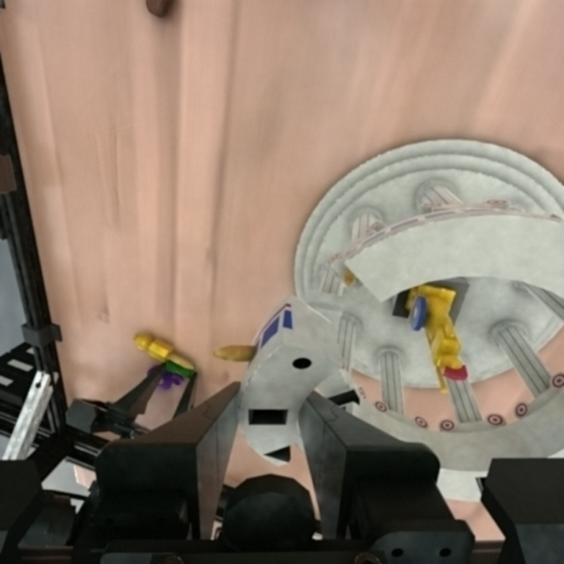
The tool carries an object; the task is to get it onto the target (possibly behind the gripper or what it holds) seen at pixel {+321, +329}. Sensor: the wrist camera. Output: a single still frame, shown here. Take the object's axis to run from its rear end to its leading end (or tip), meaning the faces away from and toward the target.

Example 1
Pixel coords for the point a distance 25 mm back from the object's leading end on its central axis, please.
(285, 413)
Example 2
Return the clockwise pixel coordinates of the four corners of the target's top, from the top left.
(306, 304), (342, 311), (334, 352), (301, 345)
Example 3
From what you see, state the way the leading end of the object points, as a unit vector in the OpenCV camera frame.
[-0.03, -0.64, 0.77]
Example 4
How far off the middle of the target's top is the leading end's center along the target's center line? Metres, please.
0.044 m
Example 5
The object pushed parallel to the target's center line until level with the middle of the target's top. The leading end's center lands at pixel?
(299, 326)
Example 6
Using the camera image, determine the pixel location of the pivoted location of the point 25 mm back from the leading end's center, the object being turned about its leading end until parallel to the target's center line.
(270, 403)
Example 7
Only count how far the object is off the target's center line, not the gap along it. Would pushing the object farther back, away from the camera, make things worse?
Yes
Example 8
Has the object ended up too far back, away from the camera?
Yes
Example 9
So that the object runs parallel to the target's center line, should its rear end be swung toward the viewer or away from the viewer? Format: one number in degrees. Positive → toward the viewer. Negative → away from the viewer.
12
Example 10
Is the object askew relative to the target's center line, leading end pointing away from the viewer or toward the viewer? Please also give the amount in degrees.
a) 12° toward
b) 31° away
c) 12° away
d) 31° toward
a
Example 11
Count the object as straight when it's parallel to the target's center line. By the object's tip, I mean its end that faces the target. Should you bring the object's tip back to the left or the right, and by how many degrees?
The right, 18°
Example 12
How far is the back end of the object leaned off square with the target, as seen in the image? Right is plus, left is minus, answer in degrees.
18°
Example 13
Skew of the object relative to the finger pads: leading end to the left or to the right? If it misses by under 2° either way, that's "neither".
neither
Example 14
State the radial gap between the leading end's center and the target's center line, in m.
0.015 m
